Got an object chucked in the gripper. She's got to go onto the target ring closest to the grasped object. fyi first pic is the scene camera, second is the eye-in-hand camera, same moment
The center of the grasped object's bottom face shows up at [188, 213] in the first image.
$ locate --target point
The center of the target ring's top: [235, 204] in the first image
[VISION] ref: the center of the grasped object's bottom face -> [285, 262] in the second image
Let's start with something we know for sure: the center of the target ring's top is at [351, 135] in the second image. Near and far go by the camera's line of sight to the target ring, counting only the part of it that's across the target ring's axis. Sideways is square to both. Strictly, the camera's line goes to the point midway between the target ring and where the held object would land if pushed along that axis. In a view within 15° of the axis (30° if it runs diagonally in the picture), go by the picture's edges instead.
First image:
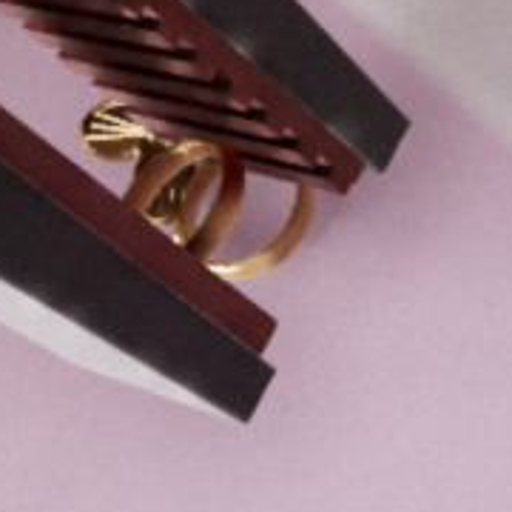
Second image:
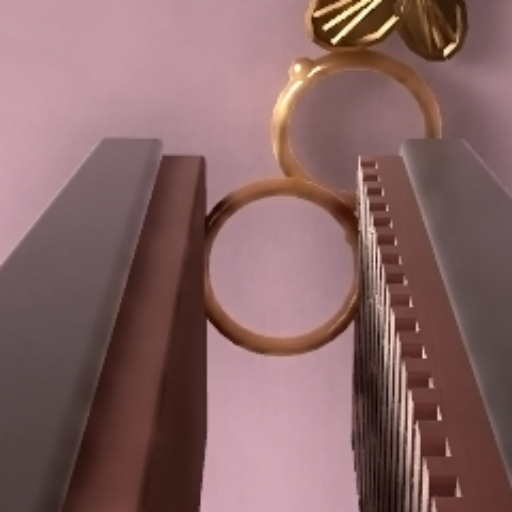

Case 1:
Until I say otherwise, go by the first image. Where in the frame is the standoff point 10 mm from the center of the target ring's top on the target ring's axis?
[173, 154]
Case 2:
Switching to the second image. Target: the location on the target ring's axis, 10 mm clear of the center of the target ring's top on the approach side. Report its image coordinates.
[348, 192]
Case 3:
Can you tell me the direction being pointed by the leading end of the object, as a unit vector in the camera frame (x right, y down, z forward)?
[0.03, -0.30, 0.95]
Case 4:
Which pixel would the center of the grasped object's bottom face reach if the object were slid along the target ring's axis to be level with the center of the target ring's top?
[293, 196]
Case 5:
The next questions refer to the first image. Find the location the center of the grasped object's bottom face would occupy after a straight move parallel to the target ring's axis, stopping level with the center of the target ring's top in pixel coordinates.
[257, 267]
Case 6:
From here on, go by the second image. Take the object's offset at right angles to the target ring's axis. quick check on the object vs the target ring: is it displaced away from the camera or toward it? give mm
away from the camera, 5 mm
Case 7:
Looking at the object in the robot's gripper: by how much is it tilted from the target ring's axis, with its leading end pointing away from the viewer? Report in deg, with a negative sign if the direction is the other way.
16
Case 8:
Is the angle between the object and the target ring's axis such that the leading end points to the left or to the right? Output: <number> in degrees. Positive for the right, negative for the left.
-2
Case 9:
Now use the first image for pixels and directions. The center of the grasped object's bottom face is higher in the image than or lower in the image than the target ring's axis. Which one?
Lower
